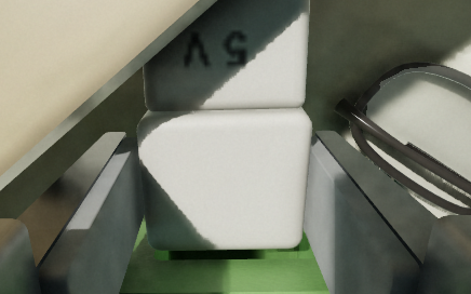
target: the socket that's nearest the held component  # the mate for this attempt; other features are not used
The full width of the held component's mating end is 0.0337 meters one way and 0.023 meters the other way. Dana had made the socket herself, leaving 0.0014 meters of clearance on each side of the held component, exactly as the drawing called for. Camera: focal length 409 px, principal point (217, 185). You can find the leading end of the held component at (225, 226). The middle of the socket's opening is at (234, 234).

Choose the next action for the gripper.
Swing the held component's back end 7° away from the camera, pivoting on its leading end. Shift the held component 2.2 mm right and 3.0 mm away from the camera. Then push it straight in.
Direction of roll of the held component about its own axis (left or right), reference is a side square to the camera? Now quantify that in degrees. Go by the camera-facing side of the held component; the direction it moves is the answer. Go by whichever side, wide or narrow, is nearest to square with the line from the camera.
left, 1°
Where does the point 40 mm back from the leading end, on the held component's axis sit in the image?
(220, 49)
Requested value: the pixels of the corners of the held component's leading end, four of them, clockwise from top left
(163, 205), (287, 203), (301, 252), (148, 254)
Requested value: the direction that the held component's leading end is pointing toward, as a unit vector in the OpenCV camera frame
[0.03, 0.91, 0.41]
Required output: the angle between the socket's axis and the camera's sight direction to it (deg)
66°
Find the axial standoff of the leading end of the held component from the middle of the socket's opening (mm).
3.5 mm
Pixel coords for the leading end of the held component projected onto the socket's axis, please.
(234, 221)
